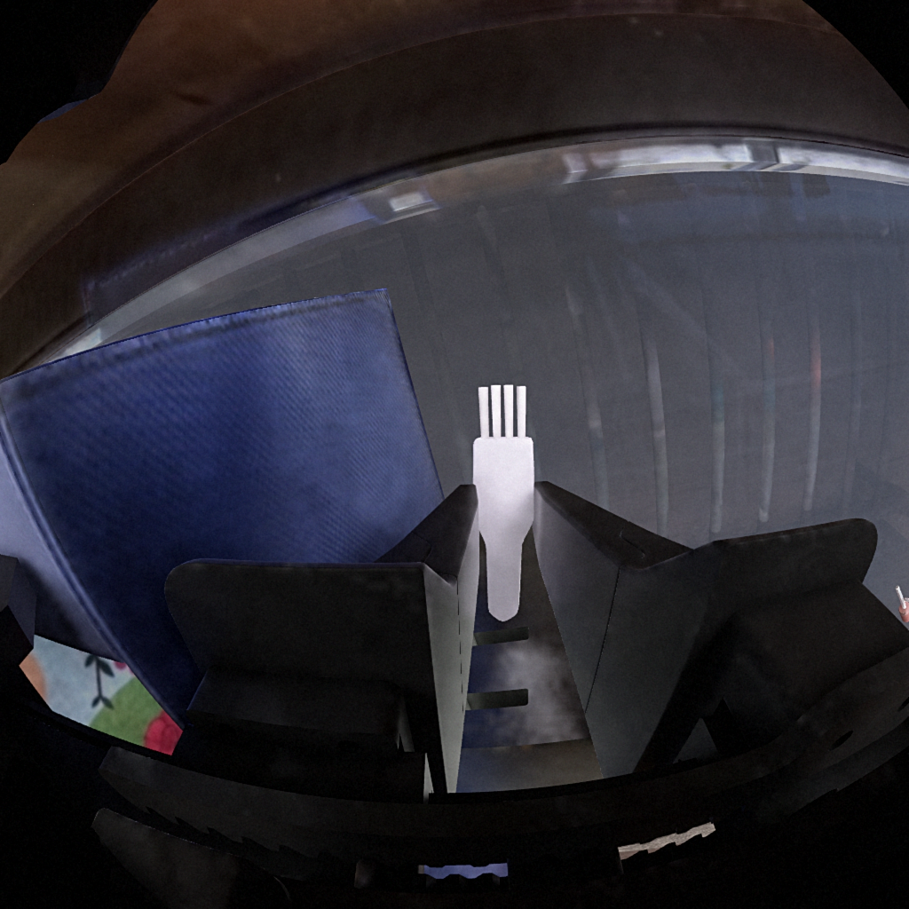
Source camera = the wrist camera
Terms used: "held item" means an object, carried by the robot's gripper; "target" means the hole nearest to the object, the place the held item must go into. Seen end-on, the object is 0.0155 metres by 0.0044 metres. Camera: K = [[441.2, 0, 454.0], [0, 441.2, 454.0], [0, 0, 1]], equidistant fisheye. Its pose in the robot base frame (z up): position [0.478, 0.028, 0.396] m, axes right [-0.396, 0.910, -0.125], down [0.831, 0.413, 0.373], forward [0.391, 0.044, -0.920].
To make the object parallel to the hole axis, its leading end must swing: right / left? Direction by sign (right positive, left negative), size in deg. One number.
+14

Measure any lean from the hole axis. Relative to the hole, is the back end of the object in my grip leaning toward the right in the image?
Yes

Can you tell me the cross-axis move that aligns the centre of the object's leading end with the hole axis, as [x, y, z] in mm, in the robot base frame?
[1.5, -1.9, 0.1]

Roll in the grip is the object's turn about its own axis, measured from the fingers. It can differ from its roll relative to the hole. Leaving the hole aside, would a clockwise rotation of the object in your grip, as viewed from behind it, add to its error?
Yes

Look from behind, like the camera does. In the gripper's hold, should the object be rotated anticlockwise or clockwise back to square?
It should be rotated anticlockwise by 11 degrees.

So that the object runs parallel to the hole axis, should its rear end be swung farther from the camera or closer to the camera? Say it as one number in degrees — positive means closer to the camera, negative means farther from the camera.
+11

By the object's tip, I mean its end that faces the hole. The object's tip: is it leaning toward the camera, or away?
toward

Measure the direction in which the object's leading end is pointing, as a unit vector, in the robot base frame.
[0.87, 0.44, 0.23]

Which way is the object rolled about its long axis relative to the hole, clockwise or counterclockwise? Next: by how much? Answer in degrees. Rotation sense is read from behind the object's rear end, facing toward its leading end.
Clockwise, 2°

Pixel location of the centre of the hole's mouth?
(499, 636)

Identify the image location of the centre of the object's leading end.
(503, 618)

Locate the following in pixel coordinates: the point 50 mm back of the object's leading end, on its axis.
(503, 435)

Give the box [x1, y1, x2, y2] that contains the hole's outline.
[470, 626, 528, 646]

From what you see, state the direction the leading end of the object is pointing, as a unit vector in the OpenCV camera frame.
[0.03, 0.99, 0.14]

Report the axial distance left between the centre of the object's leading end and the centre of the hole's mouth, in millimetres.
6.7 mm

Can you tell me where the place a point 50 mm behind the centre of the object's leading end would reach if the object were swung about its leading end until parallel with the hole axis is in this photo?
(457, 452)

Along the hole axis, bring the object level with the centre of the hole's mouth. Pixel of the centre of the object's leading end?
(508, 635)
